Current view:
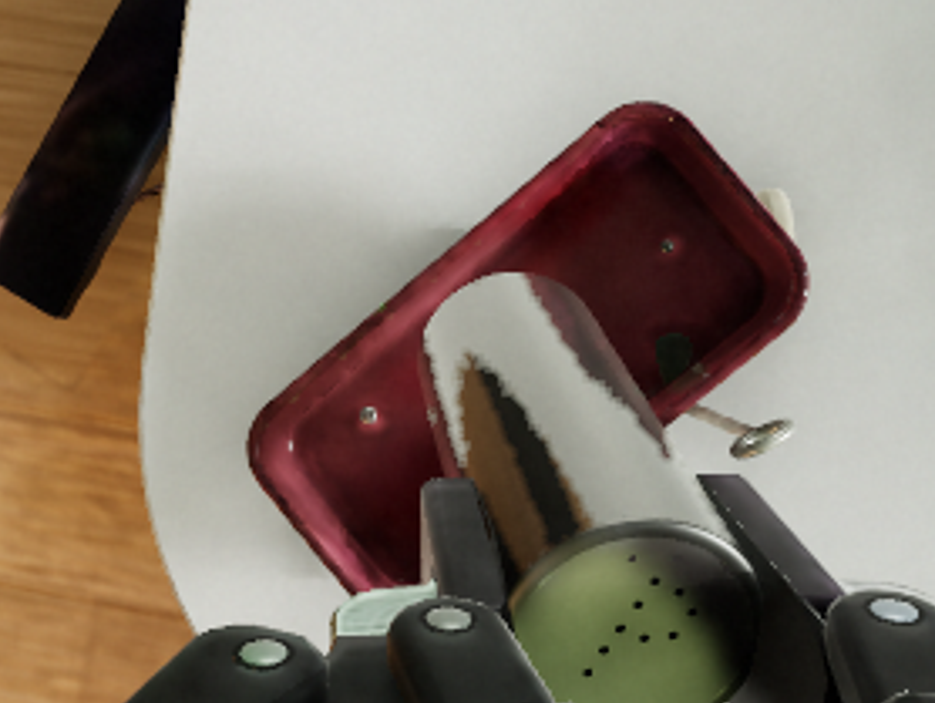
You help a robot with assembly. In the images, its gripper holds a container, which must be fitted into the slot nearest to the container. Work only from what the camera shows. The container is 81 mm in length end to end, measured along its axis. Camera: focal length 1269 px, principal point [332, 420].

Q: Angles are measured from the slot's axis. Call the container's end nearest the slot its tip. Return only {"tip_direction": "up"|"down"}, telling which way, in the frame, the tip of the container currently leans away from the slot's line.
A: {"tip_direction": "up"}
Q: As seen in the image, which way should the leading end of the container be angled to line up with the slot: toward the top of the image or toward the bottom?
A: bottom
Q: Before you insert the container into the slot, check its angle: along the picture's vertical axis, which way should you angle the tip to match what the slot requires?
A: Down
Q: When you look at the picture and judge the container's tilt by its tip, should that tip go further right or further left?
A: The tip should go further right.
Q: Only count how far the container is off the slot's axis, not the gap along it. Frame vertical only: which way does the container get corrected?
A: Toward the bottom
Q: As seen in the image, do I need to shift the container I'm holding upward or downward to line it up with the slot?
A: downward
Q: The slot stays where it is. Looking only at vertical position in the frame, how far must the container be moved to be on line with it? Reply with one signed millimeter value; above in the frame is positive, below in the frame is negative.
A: -1.7 mm
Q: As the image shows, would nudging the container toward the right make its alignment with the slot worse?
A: No
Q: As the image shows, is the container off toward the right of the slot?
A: No
